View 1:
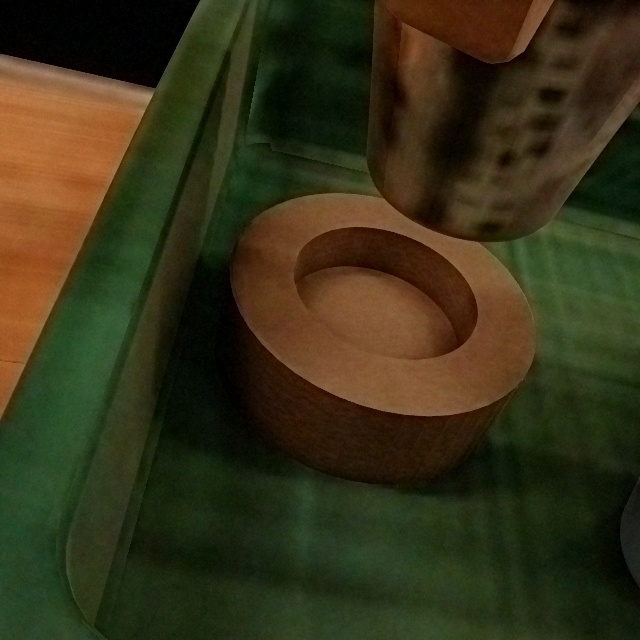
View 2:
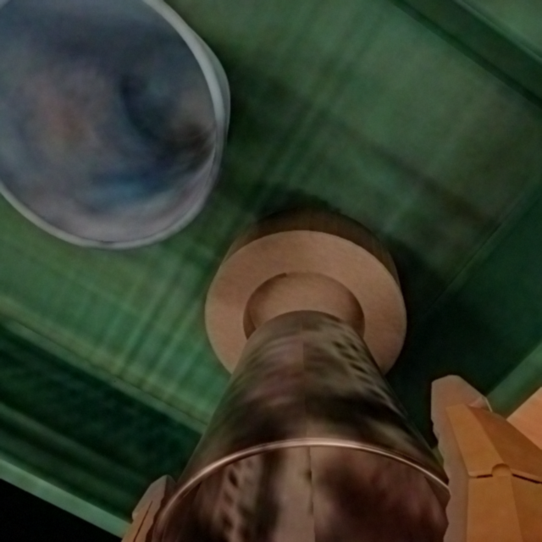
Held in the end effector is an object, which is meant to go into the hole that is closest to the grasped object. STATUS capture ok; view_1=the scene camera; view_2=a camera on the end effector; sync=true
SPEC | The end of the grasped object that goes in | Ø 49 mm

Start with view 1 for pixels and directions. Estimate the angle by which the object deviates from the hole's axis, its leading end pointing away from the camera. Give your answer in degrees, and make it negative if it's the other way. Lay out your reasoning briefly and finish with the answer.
If it were straight, the object would be seen about 60° from end-on
It's seen about 56° from end-on
Its rear end leans 60 - 56 = 4° towards the camera, so its leading end points away from the camera
=> 4
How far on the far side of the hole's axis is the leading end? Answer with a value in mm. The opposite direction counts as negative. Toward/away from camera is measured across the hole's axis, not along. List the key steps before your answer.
View 1: leading end at [460, 181], hole at [387, 287]
View 2: leading end at [304, 362], hole at [303, 325]
Let g be the gap along the axis, d the offset away from view 1's camera, and s the offset to the right in view 1
s ≈ 6.8 mm
In view 1 it looks 28.8 mm out along the axis: 0.78 g + 0.63 d - 0.01 s = 28.8
In view 2 it looks 2.3 mm across the axis (right is positive): -0.65 d - 0.76 s = 2.3
Solving: g = 46.3 mm, d = -11.5 mm
=> -11.5
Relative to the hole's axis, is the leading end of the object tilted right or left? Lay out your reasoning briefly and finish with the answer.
Leading end at [460, 181]
20 mm back along its center line: [487, 105]
If it were straight, that would be at [493, 104]
The difference has a component of 5.3 px left
At about 4.77 px/mm, that's 5.3 / 4.77 = 1.1 mm
Its rear end leans asin(1.1 / 20) = 3° that way, so its leading end points right
=> right
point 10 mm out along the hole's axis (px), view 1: [397, 261]
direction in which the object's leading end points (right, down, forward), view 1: [-0.15, 0.67, 0.73]
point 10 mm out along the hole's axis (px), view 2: [301, 338]
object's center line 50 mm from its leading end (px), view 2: [310, 471]
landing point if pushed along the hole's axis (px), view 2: [311, 300]
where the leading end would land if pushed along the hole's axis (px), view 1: [399, 321]
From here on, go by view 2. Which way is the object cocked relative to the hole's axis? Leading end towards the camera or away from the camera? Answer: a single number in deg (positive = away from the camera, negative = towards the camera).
1
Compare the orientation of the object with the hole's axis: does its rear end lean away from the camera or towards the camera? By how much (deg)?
towards, 1 degree
